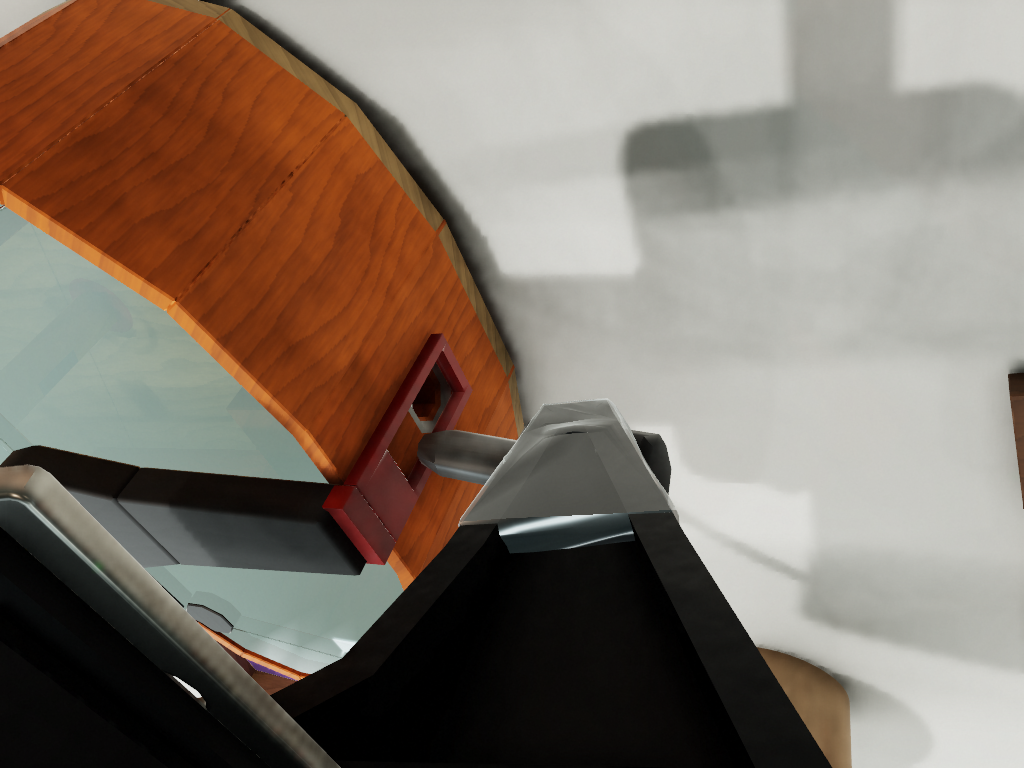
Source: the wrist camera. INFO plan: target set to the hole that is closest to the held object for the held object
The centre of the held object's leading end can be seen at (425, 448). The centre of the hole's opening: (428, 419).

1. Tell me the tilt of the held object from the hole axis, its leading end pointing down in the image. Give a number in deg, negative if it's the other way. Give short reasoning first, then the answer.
Leading end at (425, 448)
10 mm back along its center line: (472, 457)
If it were straight, that would be at (473, 448)
The difference has a component of 8.8 px down in the image
At about 5.83 px/mm, that's 8.8 / 5.83 = 1.5 mm
Its back end leans asin(1.5 / 10) = 9° that way, so its leading end points up in the image
Answer: -9
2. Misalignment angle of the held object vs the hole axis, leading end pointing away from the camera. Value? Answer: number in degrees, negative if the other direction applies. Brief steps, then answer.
Leading end at (425, 448)
10 mm back along its center line: (472, 457)
If it were straight, that would be at (473, 448)
The difference has a component of 0.2 px toward the camera
At about 3.01 px/mm, that's 0.2 / 3.01 = 0.1 mm
Its back end leans asin(0.1 / 10) = 1° that way, so its leading end points away from the camera
Answer: 1
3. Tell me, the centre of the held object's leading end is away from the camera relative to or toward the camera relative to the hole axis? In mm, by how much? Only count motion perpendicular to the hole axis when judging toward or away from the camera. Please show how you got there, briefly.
Leading end at (425, 448), hole at (428, 419)
Gap along the axis ≈ 4.8 mm
Pushed straight in, it lands at (403, 448)
Its miss has a component of 25.2 px toward the camera
Scale that way ≈ 3.12 px/mm
Offset = 25.2 / 3.12 = 8.1 mm
Answer: Toward, 8.1 mm
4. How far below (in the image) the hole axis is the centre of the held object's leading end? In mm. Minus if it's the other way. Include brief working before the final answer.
Leading end at (425, 448), hole at (428, 419)
Gap along the axis ≈ 4.8 mm
Pushed straight in, it lands at (403, 448)
Its miss has a component of 28.8 px down in the image
Scale that way ≈ 5.41 px/mm
Offset = 28.8 / 5.41 = 5.3 mm
Answer: 5.3
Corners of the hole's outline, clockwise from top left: (441, 355), (461, 392), (414, 486), (389, 449)
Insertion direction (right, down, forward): [-0.88, 0.03, 0.47]
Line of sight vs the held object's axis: 56°
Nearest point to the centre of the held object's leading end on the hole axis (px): (449, 418)
